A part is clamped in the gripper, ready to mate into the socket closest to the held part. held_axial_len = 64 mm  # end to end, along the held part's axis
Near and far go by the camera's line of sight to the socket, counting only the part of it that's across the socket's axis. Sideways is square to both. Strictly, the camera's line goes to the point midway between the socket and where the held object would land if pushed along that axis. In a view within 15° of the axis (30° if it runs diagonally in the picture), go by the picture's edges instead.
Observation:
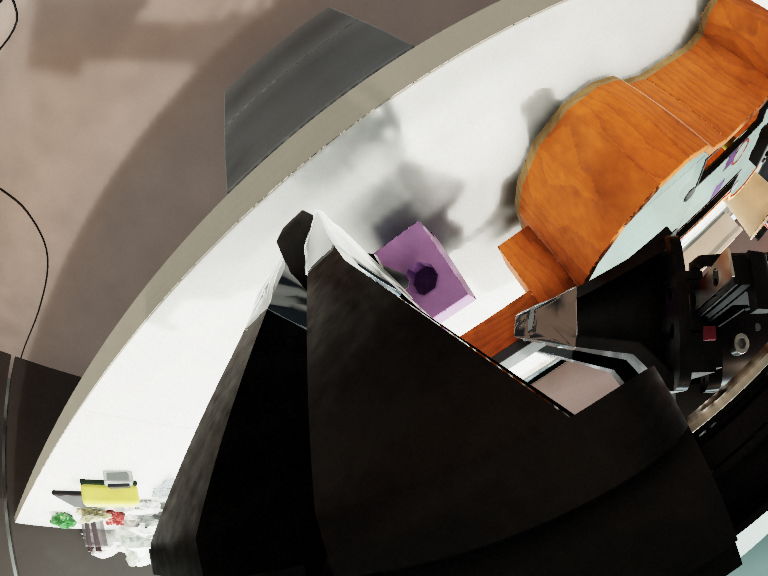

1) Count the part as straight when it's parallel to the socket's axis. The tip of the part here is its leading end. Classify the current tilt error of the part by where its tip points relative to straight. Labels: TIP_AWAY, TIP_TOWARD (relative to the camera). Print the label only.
TIP_TOWARD
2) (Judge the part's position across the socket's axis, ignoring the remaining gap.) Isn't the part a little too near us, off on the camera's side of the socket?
No
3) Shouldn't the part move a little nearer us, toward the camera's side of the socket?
Yes
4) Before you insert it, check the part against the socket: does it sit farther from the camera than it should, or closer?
Farther
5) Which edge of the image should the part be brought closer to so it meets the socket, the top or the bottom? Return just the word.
top
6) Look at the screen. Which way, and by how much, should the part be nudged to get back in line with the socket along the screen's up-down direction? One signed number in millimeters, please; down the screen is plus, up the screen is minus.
-4 mm
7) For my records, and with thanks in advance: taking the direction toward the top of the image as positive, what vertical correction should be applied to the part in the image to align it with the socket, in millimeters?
+4 mm
